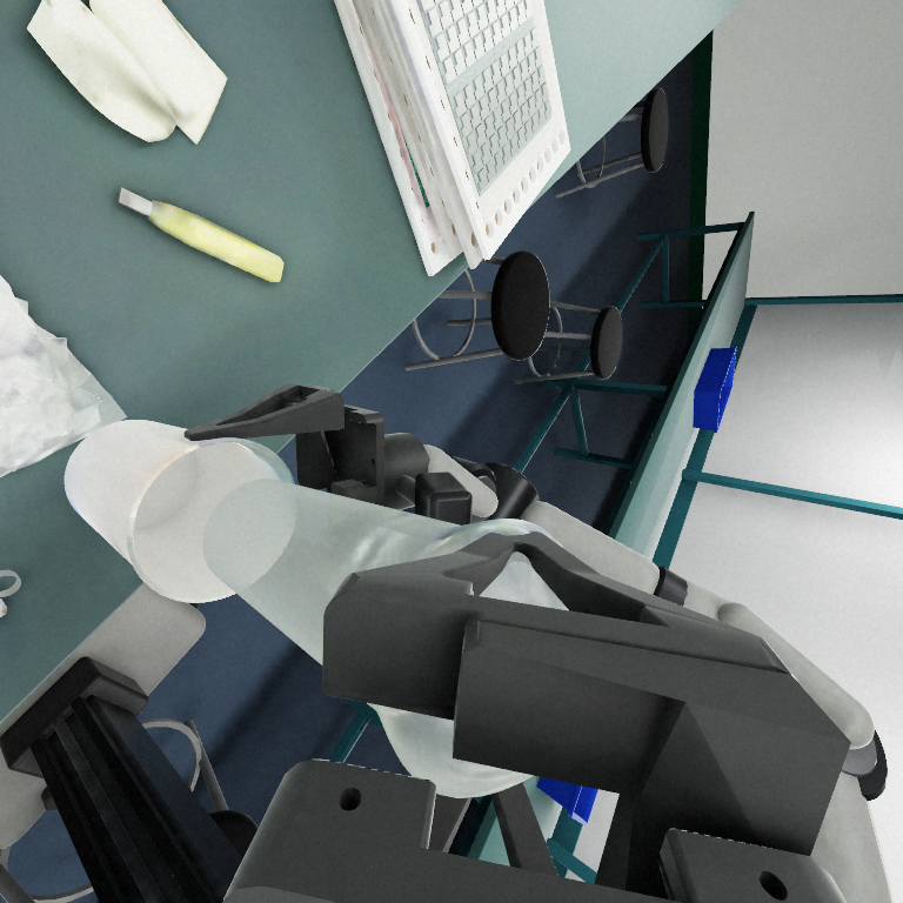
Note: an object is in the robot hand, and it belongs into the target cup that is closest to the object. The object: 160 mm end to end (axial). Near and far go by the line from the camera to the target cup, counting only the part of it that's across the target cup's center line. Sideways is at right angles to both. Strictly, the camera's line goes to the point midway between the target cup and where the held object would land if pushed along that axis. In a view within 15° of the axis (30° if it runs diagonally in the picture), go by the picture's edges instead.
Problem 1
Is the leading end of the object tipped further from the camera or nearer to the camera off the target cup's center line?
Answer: nearer

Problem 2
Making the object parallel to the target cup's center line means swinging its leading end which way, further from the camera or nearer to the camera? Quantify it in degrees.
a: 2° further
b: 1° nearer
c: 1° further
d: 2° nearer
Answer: a

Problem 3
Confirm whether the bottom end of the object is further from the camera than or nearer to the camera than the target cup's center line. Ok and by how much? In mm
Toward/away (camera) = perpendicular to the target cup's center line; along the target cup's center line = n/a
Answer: nearer, 2 mm
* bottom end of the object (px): [257, 531]
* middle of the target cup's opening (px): [225, 520]
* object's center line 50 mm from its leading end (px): [325, 564]
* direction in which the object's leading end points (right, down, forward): [-0.81, -0.18, 0.56]
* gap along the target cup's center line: 32 mm
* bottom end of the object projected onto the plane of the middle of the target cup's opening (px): [225, 514]
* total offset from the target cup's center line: 3 mm
